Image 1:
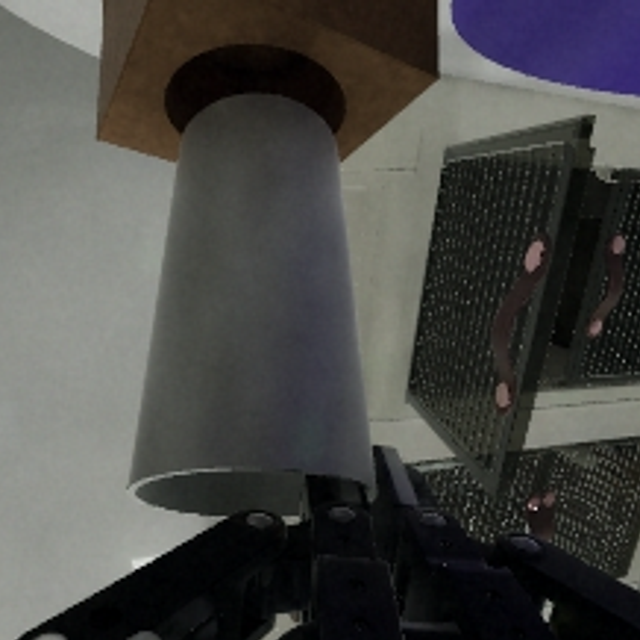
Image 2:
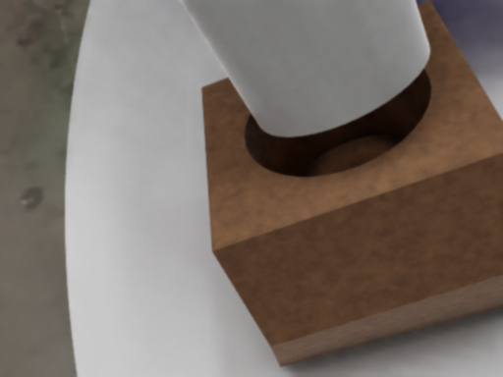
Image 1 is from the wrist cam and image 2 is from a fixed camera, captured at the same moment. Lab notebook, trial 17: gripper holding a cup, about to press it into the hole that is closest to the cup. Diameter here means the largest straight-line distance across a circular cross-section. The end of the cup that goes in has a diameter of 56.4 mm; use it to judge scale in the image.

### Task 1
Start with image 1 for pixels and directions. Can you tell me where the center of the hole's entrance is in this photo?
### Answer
(255, 112)
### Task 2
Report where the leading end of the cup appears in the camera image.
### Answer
(258, 160)
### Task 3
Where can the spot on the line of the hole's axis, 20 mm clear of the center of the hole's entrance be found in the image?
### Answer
(253, 172)
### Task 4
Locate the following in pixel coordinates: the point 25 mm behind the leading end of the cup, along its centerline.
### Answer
(257, 224)
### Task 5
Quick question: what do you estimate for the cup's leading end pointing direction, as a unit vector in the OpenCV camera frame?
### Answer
[0.01, -0.95, 0.32]
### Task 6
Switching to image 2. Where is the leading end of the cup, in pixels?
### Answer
(340, 82)
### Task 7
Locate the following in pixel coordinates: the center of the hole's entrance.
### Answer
(334, 108)
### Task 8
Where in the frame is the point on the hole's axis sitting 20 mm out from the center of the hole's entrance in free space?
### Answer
(313, 54)
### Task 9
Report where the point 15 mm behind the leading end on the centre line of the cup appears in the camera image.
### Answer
(319, 36)
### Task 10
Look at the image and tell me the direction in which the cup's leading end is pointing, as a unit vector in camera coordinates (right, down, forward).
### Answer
[0.44, 0.77, 0.45]
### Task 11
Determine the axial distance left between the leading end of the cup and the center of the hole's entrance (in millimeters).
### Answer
11.9 mm
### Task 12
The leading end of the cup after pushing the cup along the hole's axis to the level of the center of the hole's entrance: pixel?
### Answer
(352, 114)
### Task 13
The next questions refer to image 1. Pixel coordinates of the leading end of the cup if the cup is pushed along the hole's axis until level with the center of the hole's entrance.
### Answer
(259, 127)
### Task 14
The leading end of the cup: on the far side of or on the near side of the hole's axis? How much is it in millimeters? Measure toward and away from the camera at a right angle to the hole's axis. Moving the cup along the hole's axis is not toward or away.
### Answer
Far side, 7.2 mm
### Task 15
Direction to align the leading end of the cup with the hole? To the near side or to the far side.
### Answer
Near side
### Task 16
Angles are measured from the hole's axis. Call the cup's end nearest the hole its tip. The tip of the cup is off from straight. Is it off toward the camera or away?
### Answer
away
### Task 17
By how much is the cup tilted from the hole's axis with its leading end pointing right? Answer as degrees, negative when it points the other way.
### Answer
0
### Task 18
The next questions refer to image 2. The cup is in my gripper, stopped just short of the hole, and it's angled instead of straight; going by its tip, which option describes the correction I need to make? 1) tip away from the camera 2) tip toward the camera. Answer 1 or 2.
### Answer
1
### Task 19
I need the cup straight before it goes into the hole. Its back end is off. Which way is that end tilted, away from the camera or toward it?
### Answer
Away from the camera.
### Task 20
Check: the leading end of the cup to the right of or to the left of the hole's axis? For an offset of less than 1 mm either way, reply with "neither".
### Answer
Right
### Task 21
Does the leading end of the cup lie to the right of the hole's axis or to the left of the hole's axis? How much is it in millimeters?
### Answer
Right, 4.3 mm
